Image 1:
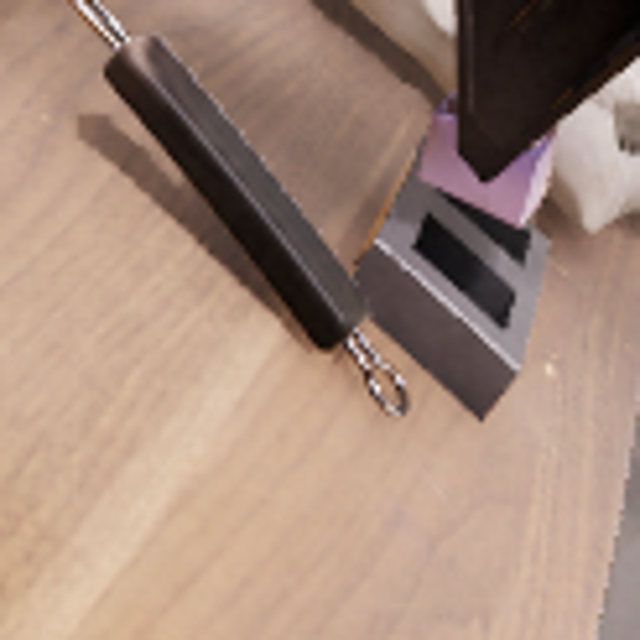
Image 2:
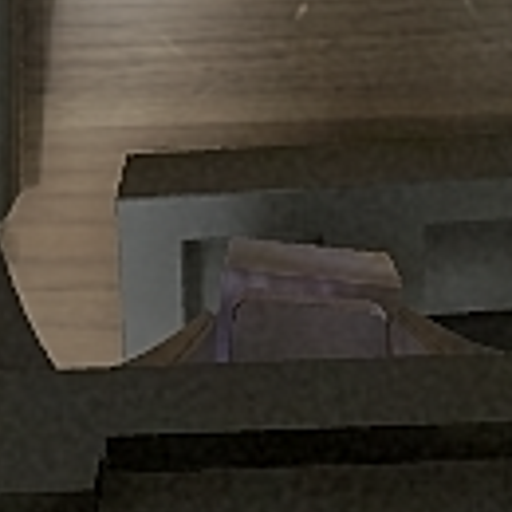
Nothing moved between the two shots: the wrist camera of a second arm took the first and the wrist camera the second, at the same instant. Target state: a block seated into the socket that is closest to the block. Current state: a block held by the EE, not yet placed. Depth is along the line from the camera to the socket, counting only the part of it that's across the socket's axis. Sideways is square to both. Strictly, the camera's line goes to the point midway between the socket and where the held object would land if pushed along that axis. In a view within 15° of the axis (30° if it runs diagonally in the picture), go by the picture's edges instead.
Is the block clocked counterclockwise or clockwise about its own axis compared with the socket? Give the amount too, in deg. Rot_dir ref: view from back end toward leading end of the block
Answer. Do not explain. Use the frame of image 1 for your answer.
Clockwise, 7.3°
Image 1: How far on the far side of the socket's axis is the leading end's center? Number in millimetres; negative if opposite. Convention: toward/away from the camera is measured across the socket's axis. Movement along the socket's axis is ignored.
+7.2
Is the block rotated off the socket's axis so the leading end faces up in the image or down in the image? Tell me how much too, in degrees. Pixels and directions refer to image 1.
Down, 18.7°
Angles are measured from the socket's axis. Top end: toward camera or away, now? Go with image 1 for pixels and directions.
toward
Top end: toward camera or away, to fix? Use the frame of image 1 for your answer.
away
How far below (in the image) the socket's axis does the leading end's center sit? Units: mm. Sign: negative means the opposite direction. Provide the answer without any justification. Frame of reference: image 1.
-9.4
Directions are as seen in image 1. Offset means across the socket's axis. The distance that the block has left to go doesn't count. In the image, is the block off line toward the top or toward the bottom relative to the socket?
Toward the top
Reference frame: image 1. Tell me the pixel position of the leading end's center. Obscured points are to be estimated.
(482, 185)
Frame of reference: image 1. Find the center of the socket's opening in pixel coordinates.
(466, 270)
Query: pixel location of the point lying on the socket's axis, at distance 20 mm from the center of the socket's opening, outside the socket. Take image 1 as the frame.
(504, 214)
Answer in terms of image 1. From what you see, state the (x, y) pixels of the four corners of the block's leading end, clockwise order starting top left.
(446, 145), (545, 193), (520, 229), (417, 178)
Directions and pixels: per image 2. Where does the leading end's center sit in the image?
(302, 333)
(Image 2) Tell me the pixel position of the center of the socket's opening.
(258, 305)
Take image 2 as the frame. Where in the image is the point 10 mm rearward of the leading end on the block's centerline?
(303, 355)
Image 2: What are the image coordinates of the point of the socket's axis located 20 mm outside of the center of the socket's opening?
(263, 378)
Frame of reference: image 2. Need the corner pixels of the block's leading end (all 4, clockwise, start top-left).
(230, 236), (389, 253), (378, 435), (212, 416)
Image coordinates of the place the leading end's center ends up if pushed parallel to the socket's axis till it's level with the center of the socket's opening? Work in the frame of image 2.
(293, 266)
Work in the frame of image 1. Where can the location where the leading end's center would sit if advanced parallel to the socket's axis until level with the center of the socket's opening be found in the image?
(445, 240)
